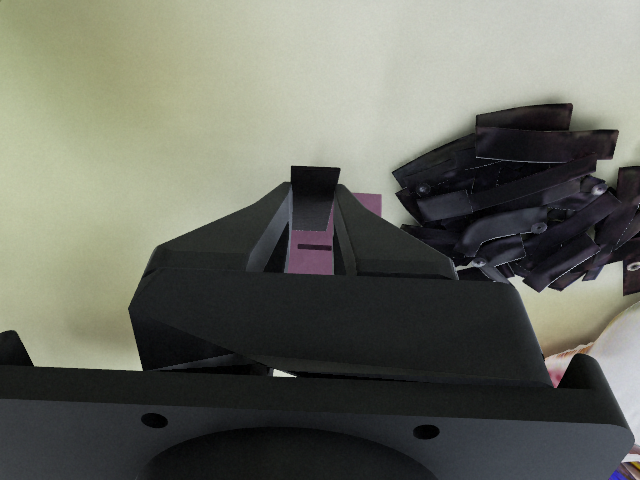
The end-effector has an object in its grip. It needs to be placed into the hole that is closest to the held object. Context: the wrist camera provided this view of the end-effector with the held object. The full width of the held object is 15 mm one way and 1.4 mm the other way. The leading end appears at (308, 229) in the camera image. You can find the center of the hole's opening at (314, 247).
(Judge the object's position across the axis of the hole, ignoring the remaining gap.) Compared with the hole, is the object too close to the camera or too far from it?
Too close

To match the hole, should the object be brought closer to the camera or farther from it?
Farther

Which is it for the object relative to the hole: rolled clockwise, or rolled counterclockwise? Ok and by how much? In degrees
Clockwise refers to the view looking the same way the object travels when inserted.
1 degree counterclockwise
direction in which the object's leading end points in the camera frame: [-0.06, 0.30, 0.95]
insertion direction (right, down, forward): [-0.04, 0.30, 0.95]
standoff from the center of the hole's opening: 30.2 mm
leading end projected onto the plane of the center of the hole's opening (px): (306, 250)
